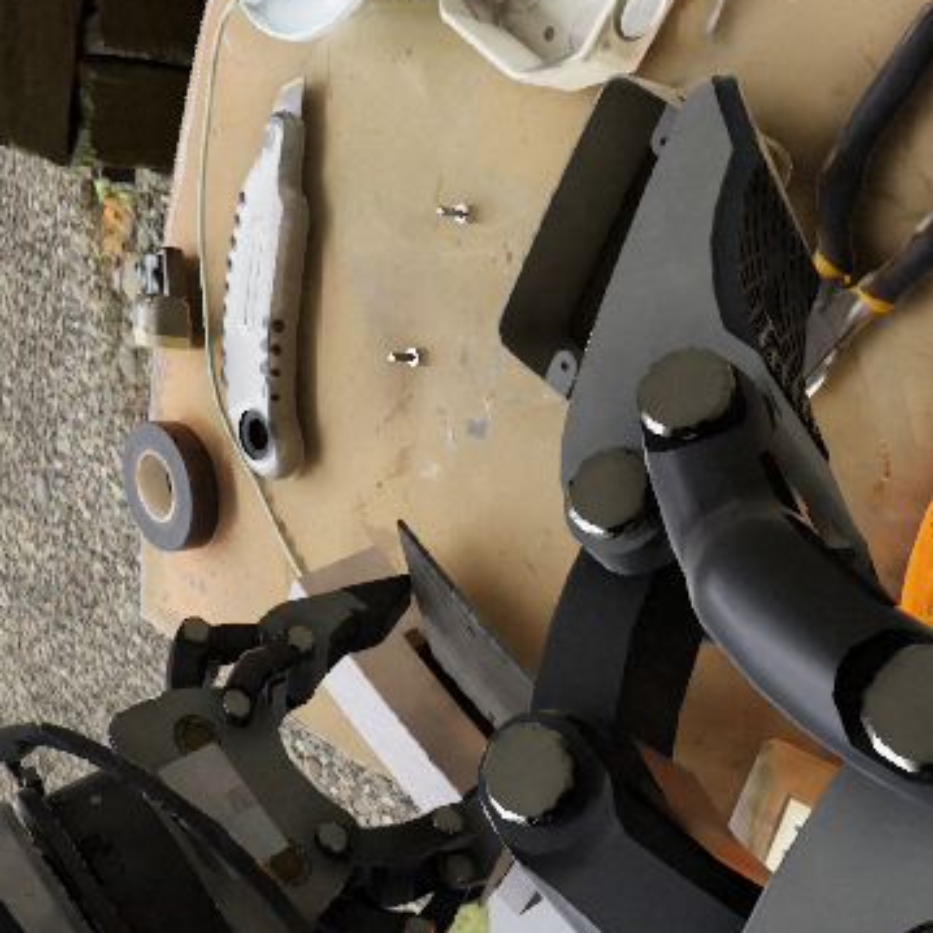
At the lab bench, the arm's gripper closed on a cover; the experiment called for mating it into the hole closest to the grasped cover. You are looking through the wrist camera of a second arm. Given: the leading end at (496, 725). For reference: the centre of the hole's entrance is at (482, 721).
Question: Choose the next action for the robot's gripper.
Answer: Swing the cover's back end 10° right and 19° away from the camera, pivoting on its leading end. Shift the cover 5.0 mm left and 3.3 mm away from the camera. Then guide it straight in.
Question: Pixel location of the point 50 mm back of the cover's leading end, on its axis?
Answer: (486, 680)
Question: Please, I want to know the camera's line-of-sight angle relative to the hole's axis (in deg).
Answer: 32°
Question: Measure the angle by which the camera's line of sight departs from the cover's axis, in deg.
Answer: 16°
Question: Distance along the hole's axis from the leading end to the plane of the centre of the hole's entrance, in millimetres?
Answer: 8.6 mm
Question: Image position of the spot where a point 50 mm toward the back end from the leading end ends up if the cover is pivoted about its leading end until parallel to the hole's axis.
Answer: (533, 656)
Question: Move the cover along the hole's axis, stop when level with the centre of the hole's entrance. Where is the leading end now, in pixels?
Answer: (491, 735)
